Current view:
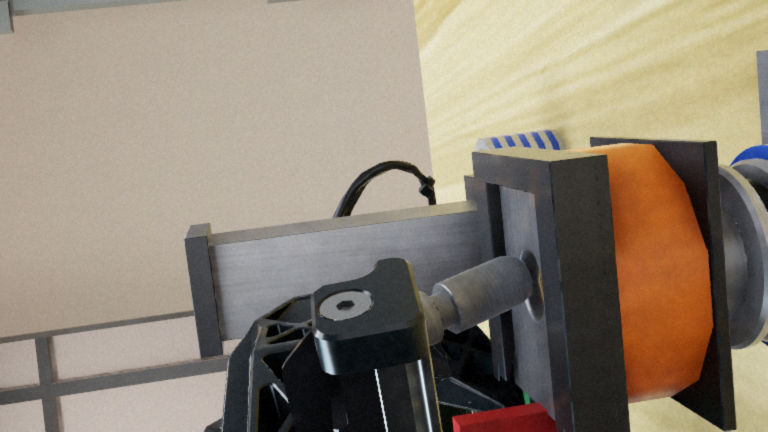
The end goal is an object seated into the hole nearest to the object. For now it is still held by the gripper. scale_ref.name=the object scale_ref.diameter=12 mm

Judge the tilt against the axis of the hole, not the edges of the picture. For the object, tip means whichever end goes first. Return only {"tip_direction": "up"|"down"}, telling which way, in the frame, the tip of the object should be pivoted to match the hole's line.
{"tip_direction": "down"}
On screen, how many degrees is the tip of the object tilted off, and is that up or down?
14°, up
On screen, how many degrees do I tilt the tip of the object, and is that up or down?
14°, down
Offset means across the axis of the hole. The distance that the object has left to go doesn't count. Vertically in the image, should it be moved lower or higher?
Lower
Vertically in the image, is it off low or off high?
High
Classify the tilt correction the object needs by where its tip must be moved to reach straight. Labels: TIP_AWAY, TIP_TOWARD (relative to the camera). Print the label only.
TIP_TOWARD
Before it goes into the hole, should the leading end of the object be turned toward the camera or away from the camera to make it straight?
toward
